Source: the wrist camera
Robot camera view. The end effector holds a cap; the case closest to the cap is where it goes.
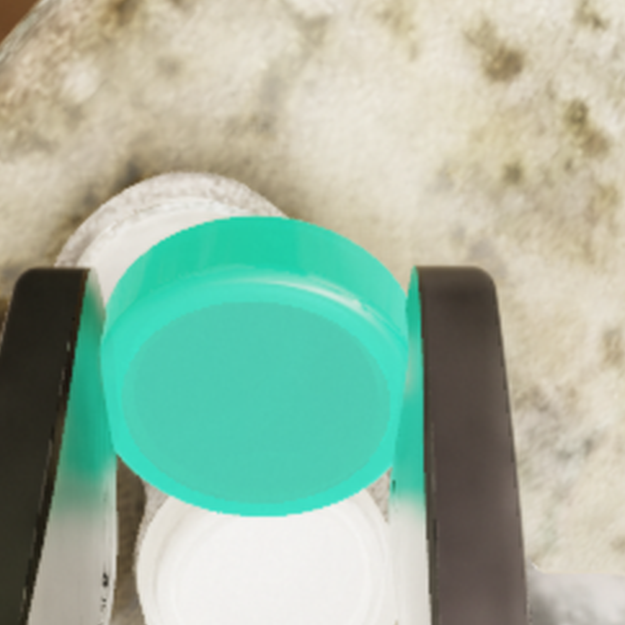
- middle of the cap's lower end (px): [259, 353]
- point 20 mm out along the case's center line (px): [213, 371]
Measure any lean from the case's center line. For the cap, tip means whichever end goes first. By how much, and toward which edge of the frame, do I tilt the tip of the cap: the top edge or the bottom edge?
26° toward the bottom edge
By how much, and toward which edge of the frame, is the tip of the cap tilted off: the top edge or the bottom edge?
26° toward the top edge
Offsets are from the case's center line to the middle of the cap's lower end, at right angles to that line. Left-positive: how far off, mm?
-5.6 mm
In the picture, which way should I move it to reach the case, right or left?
left
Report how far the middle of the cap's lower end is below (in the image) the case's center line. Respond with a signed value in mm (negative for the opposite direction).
0.7
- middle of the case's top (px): [191, 328]
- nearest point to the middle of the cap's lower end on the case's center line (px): [201, 347]
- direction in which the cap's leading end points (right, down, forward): [0.06, -0.56, 0.83]
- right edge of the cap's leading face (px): [416, 365]
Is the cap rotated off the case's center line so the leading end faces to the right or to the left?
right
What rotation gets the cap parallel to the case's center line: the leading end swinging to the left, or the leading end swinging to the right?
left
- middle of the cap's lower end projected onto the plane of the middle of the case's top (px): [243, 333]
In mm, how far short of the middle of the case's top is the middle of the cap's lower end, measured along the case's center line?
Hard to tell from nearly end-on: about 6 to 17 mm. A side view would settle it.
